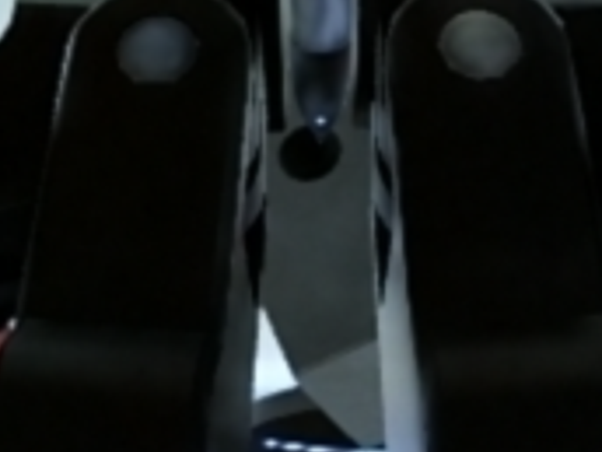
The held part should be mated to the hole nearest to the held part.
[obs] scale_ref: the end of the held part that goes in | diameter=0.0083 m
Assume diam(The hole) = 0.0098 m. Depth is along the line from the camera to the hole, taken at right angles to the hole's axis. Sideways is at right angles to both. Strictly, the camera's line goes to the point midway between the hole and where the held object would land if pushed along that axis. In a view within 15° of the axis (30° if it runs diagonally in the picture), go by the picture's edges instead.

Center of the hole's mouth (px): [309, 152]
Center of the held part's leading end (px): [320, 137]
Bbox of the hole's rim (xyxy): [278, 124, 341, 181]
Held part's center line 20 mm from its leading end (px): [320, 61]
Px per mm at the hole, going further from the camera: 5.7
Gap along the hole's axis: 11 mm
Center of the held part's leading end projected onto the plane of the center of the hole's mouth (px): [339, 170]
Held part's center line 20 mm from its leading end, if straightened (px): [281, 64]

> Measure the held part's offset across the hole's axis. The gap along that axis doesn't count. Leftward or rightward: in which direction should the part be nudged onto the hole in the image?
Leftward

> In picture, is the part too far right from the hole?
Yes

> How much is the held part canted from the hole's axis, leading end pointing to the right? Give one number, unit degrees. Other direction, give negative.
-13

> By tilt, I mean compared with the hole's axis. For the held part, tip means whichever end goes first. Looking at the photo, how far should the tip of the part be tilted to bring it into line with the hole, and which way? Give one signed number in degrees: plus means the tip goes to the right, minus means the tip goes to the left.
13°

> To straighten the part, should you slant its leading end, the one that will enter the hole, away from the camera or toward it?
toward

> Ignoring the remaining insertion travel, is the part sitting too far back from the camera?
No.

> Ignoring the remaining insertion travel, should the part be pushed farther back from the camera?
Yes.
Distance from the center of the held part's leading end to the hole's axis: 6 mm
